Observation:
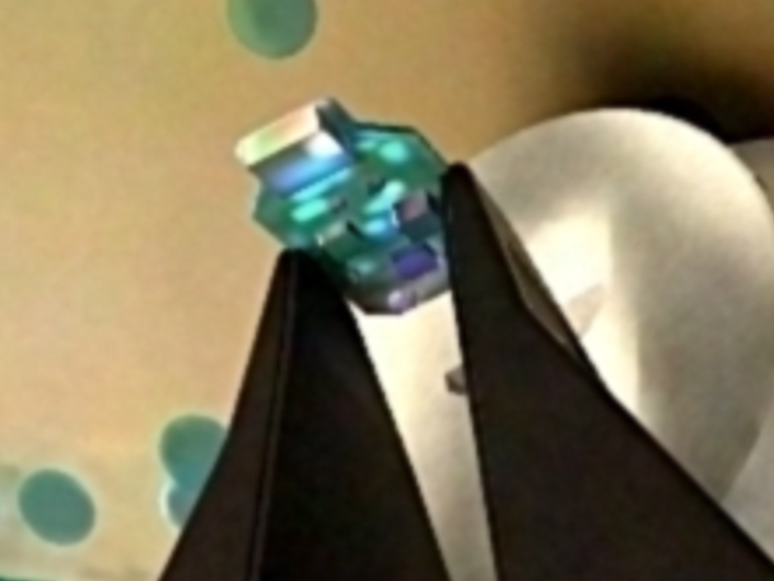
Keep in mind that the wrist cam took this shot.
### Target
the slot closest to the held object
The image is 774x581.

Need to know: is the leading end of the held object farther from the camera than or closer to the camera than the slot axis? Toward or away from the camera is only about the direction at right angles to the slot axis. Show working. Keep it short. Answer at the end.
Leading end at (451, 289), slot at (527, 351)
Gap along the axis ≈ 19.9 mm
Pushed straight in, it lands at (547, 361)
Its miss has a component of 22.1 px closer to the camera
Scale that way ≈ 5.81 px/mm
Offset = 22.1 / 5.81 = 3.8 mm
So: Closer
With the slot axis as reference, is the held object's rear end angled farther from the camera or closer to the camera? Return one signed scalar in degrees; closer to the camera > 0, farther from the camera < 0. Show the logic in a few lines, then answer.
If it were straight, the held object would be seen about 48° from end-on
It's seen about 36° from end-on
Its rear end leans 48 - 36 = 12° closer to the camera, so its leading end points farther from the camera
So: +12
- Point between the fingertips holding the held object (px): (401, 240)
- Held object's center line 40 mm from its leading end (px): (280, 126)
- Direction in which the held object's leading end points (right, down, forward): [0.49, 0.54, 0.69]
